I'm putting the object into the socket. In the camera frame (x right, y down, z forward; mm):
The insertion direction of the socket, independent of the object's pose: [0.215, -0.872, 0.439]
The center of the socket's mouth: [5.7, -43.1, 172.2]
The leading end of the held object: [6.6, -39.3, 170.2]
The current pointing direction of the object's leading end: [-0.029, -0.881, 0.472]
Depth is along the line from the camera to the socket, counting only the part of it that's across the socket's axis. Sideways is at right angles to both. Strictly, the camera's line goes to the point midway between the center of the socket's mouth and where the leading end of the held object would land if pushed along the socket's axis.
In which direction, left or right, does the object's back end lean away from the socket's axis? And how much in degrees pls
14° right
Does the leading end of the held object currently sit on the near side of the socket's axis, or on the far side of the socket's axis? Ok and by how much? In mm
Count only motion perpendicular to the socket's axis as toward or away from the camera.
0.3 mm to the near side
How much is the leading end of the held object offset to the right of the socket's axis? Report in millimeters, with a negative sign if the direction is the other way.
1.7
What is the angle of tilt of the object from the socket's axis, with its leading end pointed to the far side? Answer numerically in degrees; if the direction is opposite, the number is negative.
3
